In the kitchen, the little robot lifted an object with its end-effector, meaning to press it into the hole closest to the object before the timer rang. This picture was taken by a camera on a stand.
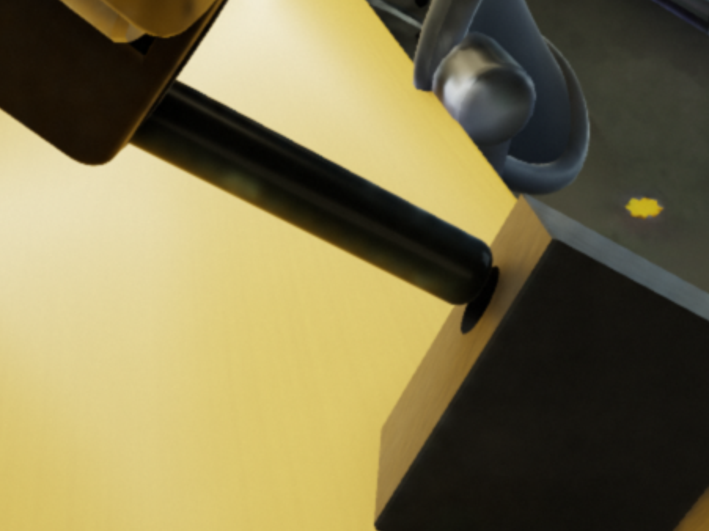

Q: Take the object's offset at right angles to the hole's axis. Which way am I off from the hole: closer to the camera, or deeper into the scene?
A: Closer to the camera.
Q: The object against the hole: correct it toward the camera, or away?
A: away
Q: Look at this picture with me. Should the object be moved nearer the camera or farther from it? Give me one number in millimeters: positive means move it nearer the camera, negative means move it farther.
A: -2.0 mm
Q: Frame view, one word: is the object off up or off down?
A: up
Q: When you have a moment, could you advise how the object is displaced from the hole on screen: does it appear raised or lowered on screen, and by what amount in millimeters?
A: Raised, 2.6 mm
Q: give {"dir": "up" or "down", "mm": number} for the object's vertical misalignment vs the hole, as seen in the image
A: {"dir": "up", "mm": 2.6}
